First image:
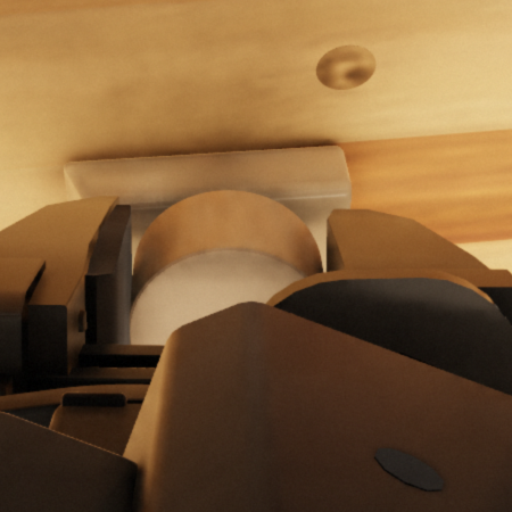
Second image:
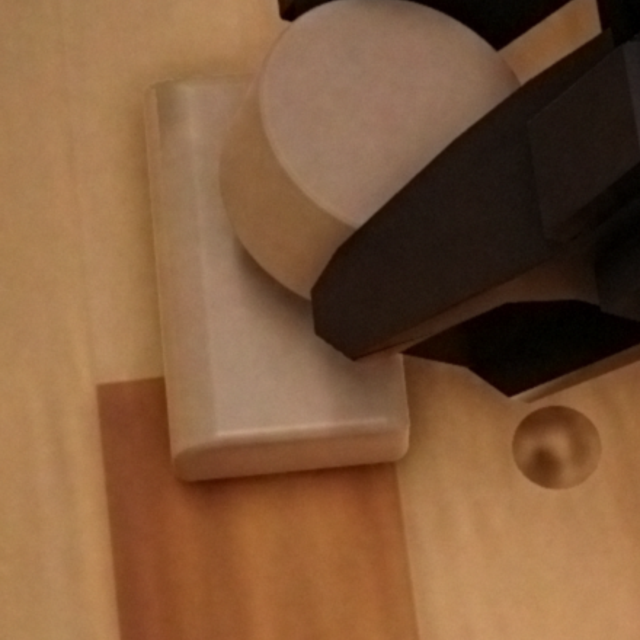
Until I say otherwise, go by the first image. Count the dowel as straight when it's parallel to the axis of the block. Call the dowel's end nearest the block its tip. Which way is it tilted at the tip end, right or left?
right

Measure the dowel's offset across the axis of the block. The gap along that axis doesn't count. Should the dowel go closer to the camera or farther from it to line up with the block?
Farther

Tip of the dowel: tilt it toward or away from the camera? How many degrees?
Toward, 18°

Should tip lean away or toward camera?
toward

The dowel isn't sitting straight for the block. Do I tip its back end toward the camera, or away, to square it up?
Away
